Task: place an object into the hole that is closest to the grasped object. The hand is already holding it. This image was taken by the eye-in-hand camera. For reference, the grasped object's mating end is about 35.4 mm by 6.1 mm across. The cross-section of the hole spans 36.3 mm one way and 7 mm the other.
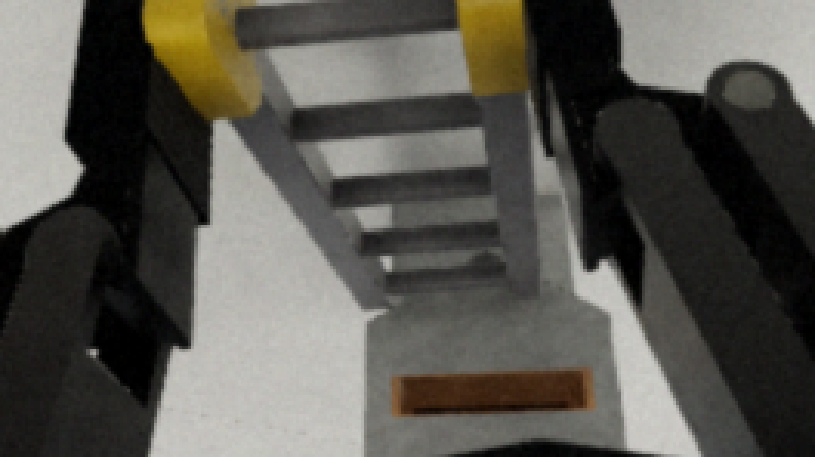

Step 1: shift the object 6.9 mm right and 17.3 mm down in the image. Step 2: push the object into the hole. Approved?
Not yet. Swing the object's rear end 4° right, pivoting on its leading end. Then make that move, and push it straight in.
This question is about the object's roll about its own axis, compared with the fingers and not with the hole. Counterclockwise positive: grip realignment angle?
+6°
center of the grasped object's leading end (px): [455, 298]
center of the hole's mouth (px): [491, 392]
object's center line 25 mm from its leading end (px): [441, 262]
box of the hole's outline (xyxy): [399, 370, 586, 414]
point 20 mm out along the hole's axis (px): [492, 373]
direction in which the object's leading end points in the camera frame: [0.12, 0.51, 0.85]
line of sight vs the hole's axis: 9°
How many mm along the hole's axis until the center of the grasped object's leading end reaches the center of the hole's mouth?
Hard to tell when looking along the axis: about 0 to 17 mm. A look from the side would help.
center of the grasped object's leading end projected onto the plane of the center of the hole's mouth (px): [455, 303]
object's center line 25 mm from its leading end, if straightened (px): [451, 262]
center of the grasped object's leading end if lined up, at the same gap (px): [492, 388]
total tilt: 4°
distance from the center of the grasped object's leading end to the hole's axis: 18.6 mm
